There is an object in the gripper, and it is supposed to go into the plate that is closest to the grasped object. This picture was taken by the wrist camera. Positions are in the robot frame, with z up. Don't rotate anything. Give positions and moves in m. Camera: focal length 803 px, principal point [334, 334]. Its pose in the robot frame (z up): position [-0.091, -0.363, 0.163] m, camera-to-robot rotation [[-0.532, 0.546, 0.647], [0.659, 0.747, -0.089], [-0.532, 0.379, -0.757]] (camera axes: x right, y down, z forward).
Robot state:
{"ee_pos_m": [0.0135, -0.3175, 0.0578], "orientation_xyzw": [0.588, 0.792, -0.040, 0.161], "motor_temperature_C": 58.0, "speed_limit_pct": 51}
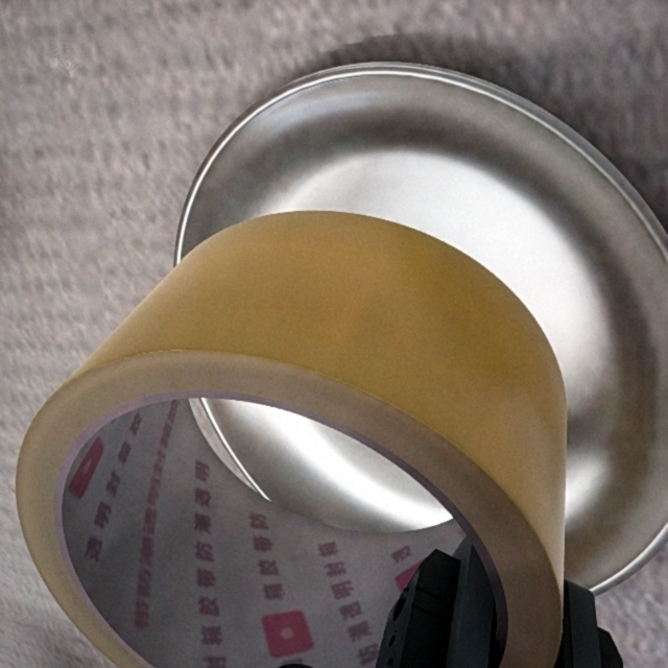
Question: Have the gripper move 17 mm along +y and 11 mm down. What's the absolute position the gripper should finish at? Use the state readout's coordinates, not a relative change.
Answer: [0.0135, -0.3005, 0.0468]

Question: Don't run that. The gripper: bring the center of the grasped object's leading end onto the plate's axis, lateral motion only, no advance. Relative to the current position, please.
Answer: [0.0004, 0.0014, 0.0000]
